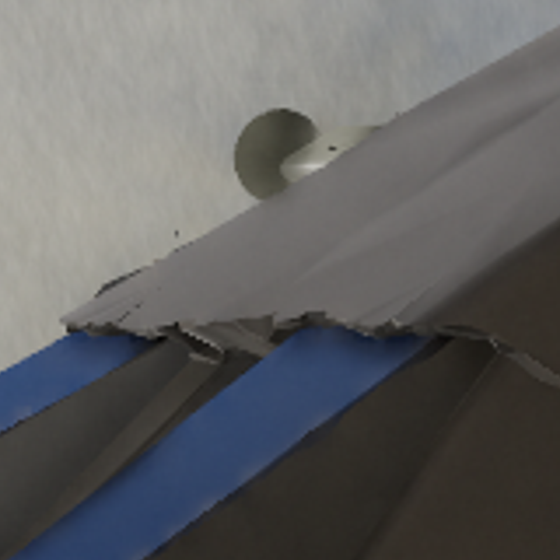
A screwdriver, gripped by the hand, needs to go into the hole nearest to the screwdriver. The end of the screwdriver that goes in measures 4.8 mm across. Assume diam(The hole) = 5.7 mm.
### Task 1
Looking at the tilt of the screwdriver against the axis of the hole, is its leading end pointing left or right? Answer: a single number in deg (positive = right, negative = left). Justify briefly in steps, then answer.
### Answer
Leading end at (291, 168)
10 mm back along its center line: (355, 169)
If it were straight, that would be at (348, 205)
The difference has a component of 8.3 px right
At about 17.0 px/mm, that's 8.3 / 17.0 = 0.5 mm
Its tail end leans asin(0.5 / 10) = 3° that way, so its leading end points left
Answer: -3
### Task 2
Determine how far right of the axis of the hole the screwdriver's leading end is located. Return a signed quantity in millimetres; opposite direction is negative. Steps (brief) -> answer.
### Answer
Leading end at (291, 168), hole at (279, 156)
Gap along the axis ≈ 1.8 mm
Pushed straight in, it lands at (281, 161)
Its miss has a component of 2.6 px right
Scale that way ≈ 16.12 px/mm
Offset = 2.6 / 16.12 = 0.2 mm
Answer: 0.2
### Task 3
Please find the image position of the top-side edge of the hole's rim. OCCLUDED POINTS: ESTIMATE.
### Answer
(279, 108)
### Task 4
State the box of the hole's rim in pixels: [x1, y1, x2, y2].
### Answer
[233, 108, 324, 203]
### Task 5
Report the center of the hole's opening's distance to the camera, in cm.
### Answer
18.4 cm
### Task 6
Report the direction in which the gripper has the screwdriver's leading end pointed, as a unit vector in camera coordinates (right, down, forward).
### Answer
[-0.37, -0.01, 0.93]
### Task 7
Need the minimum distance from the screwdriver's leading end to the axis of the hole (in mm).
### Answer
0.4 mm
